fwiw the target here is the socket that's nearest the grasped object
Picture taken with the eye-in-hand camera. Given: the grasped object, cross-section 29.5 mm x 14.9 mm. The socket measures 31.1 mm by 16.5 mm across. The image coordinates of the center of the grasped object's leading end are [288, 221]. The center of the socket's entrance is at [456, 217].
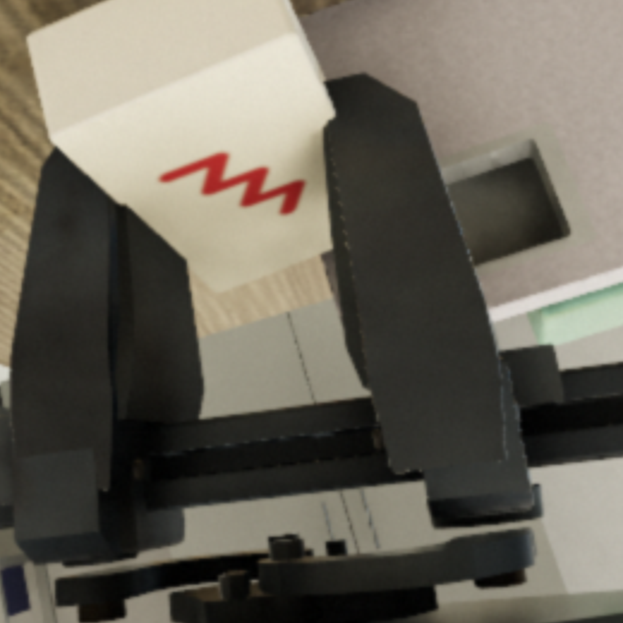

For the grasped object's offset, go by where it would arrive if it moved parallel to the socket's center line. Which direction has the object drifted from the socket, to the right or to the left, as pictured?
It has drifted to the left.
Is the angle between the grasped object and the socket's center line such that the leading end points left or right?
Right
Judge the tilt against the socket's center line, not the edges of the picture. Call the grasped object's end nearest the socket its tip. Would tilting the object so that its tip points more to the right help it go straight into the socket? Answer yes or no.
no
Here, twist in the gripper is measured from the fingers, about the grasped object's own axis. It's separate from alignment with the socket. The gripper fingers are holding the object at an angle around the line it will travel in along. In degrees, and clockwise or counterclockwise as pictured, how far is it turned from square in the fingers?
12.8 degrees, counterclockwise
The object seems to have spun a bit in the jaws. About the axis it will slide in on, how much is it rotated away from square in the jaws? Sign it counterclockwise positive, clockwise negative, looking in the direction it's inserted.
12.8°
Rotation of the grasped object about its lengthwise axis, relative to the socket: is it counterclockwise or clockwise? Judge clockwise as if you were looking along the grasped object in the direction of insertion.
Counterclockwise
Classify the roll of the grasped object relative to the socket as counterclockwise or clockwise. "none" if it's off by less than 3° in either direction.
Counterclockwise
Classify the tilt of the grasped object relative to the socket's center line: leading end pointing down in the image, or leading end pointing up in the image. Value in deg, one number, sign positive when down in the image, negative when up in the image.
7.7
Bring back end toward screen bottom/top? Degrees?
Toward screen bottom, 7.7°
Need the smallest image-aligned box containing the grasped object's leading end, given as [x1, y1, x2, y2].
[192, 148, 390, 296]
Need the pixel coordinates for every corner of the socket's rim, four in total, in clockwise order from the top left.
[346, 200], [533, 137], [572, 234], [378, 297]
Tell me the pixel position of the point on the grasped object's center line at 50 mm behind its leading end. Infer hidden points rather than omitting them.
[186, 76]
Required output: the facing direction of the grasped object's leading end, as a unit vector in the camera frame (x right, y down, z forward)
[0.27, 0.40, 0.87]
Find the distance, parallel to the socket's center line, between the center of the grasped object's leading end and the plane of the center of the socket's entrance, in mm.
Unclear from nearly end-on: probably 0 to 16 mm. A look from the side would help.
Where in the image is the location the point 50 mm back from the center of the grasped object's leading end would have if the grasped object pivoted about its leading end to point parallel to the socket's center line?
[196, 129]
